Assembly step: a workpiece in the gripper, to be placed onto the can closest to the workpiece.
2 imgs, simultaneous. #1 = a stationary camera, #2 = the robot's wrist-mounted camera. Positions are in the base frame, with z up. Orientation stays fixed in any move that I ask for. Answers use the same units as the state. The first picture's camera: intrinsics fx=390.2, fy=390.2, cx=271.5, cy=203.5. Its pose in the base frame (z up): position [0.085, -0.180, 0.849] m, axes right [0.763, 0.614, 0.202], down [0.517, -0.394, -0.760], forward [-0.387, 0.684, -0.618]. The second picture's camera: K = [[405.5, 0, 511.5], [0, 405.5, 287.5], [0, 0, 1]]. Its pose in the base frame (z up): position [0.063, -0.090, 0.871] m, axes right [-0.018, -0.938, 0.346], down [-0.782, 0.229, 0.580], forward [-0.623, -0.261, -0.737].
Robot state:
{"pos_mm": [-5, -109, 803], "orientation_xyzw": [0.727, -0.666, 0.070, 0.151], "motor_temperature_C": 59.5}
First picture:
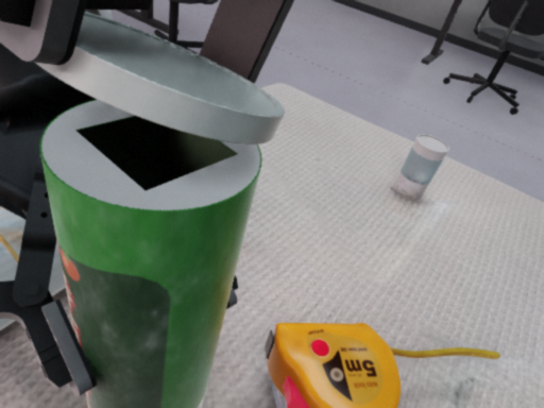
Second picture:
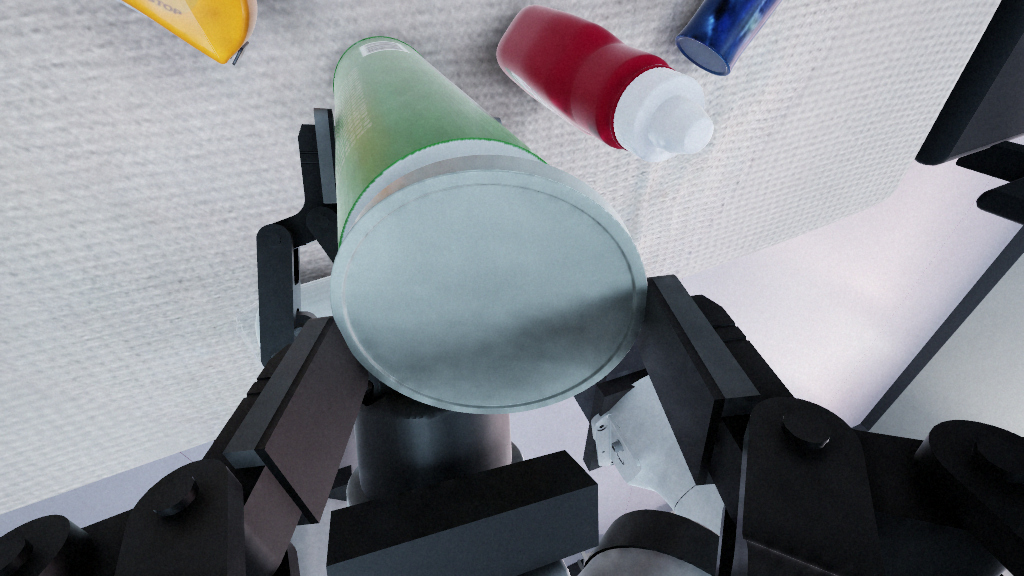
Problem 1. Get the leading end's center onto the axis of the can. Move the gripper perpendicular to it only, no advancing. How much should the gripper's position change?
[-1, 1, 0]
